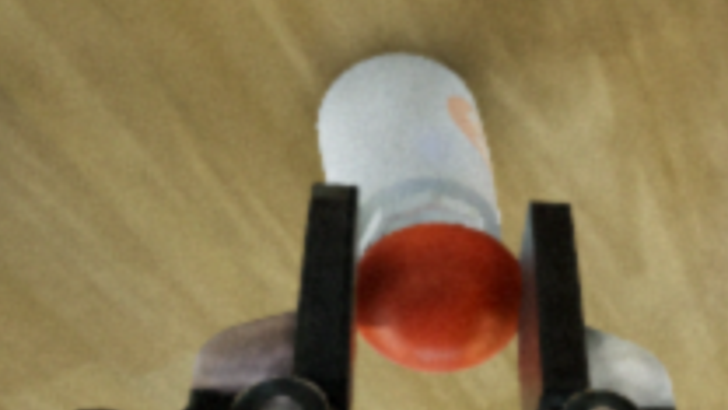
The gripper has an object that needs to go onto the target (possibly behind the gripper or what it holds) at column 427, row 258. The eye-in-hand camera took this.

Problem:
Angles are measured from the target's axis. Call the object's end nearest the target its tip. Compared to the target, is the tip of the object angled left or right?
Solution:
Right.
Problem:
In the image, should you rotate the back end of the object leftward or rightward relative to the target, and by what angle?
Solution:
Rightward, 7°
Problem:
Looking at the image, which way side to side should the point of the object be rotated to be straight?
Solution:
Left
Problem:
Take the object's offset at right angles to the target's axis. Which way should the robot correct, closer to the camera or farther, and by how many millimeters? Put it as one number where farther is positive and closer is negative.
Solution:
+1.6 mm
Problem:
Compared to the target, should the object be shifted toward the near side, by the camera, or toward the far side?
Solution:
Toward the far side, 1.6 mm.
